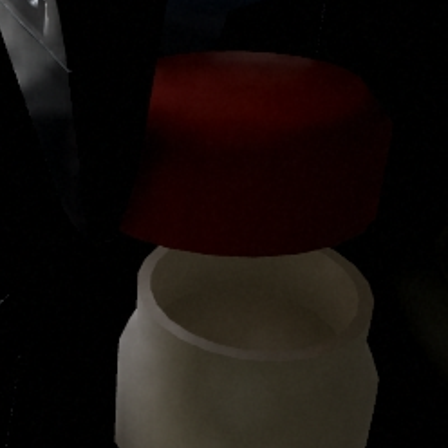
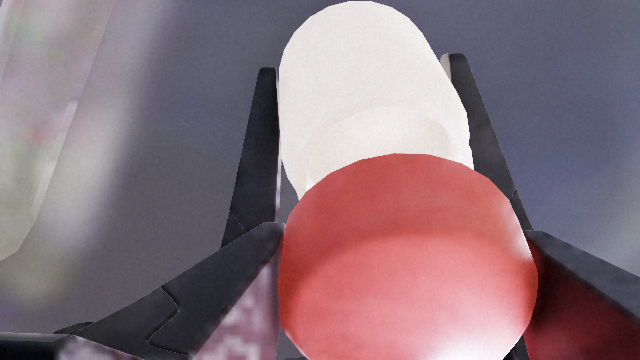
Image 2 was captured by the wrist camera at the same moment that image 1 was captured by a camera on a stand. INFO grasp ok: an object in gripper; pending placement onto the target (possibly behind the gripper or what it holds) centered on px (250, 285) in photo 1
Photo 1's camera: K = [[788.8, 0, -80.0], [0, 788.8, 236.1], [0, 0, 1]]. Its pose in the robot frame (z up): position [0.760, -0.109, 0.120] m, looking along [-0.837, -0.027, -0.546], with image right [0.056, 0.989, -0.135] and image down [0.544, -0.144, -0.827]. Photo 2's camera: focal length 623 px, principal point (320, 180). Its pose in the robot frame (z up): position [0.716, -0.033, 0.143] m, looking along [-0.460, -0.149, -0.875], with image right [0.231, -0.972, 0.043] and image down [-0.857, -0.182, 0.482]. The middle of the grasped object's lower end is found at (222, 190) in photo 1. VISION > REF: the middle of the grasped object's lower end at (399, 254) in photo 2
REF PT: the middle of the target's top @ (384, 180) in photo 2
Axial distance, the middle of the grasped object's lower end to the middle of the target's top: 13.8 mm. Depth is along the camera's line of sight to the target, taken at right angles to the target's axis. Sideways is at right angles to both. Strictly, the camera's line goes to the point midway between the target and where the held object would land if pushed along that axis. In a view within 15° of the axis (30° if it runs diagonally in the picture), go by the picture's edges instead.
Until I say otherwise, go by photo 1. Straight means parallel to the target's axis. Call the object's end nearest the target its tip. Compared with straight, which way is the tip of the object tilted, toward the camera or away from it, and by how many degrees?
Toward the camera, 7°
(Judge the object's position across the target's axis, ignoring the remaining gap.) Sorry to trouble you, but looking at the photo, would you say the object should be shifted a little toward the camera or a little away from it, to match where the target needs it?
toward
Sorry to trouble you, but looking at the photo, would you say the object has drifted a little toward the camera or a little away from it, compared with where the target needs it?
away
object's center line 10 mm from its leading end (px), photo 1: (228, 128)
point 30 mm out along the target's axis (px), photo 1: (270, 109)
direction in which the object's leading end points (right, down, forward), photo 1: [0.09, 0.88, 0.46]
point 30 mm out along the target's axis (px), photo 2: (412, 278)
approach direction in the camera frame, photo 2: [-0.04, -0.48, 0.88]
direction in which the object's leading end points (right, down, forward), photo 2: [0.03, -0.56, 0.83]
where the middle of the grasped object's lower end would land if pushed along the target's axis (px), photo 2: (388, 213)
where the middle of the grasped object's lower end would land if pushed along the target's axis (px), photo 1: (215, 263)
